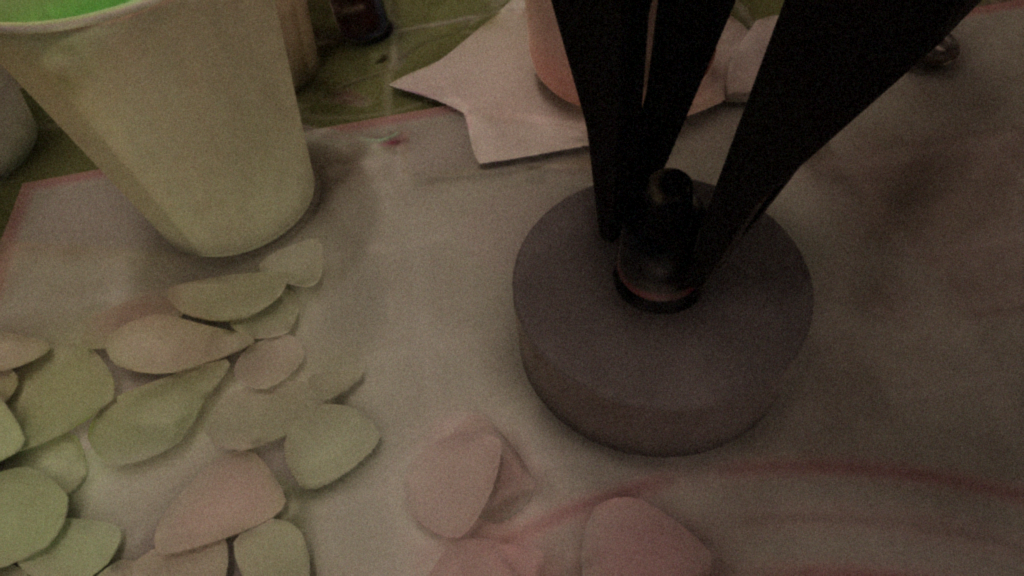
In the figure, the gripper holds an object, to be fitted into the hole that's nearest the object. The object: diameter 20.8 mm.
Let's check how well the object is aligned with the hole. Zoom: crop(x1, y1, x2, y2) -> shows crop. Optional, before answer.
crop(490, 110, 760, 380)
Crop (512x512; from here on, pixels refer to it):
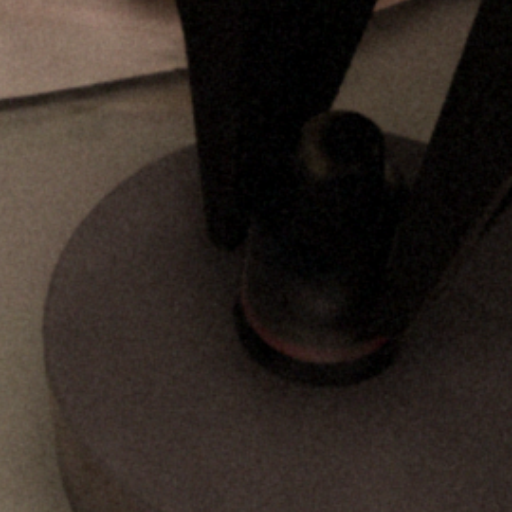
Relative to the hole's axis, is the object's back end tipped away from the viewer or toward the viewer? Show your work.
Lower end at (322, 297)
30 mm back along its center line: (341, 144)
If it were straight, that would be at (347, 128)
The difference has a component of 15.2 px toward the viewer
At about 6.34 px/mm, that's 15.2 / 6.34 = 2.4 mm
Its back end leans asin(2.4 / 30) = 5° that way, so its lower end points away from the viewer
So: toward
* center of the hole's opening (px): (320, 316)
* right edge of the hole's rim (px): (409, 328)
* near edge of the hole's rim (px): (310, 386)
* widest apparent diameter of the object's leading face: 164 px
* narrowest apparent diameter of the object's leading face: 131 px
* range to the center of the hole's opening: 18.2 cm
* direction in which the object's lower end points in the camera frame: [0.10, 0.54, 0.83]
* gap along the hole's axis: 3.6 mm
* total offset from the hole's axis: 0.4 mm
